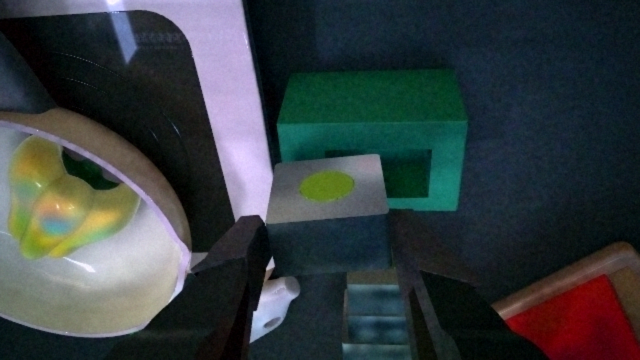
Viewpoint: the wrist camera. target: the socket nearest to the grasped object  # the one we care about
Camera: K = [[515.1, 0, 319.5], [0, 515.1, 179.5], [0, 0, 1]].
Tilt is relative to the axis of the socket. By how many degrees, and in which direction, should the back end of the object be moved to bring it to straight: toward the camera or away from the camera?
6°, away from the camera

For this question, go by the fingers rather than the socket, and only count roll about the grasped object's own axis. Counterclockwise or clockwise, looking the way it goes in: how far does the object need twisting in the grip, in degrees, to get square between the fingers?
clockwise, 6 degrees

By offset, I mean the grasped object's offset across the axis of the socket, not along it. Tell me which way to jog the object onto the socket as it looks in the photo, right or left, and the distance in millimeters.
Right, 18 millimeters

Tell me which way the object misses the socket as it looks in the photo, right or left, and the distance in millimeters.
Left, 18 millimeters

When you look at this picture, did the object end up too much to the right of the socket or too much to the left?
left

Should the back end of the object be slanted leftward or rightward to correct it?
It should be slanted leftward.

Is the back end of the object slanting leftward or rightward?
It slants rightward.

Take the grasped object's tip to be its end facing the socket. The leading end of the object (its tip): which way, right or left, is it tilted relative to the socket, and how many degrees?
Left, 4°

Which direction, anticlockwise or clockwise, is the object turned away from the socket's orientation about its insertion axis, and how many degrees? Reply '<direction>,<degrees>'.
anticlockwise,3
